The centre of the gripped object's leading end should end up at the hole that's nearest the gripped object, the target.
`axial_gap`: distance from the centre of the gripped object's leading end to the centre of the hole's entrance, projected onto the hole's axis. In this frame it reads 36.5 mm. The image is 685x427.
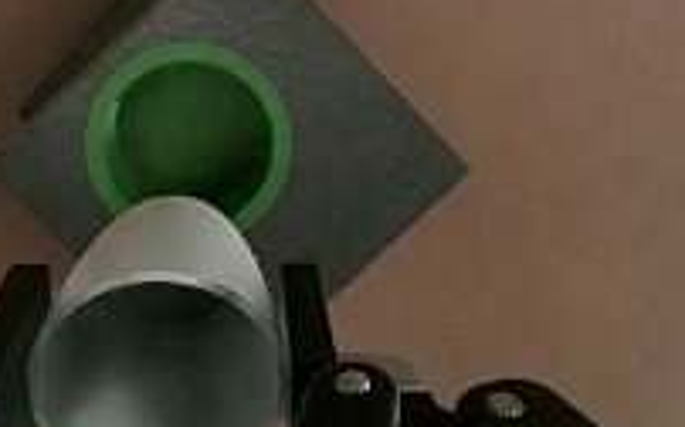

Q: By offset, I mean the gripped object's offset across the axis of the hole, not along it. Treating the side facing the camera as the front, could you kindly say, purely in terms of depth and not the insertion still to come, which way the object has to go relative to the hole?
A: Toward the front
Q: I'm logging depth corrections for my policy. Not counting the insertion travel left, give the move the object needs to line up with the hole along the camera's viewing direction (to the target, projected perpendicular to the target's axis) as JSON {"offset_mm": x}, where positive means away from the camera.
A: {"offset_mm": -12.1}
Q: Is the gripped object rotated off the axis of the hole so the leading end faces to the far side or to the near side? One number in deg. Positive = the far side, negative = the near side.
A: -11.8
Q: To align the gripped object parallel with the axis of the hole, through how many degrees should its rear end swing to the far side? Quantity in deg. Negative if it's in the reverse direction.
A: -11.8
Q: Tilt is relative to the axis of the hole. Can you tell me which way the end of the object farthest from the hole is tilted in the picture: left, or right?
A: Right
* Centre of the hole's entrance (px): [188, 145]
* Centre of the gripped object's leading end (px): [173, 253]
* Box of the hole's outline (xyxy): [103, 60, 273, 228]
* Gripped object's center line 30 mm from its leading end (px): [161, 359]
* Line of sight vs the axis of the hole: 16.0 deg
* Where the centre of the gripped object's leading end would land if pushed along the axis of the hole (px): [184, 193]
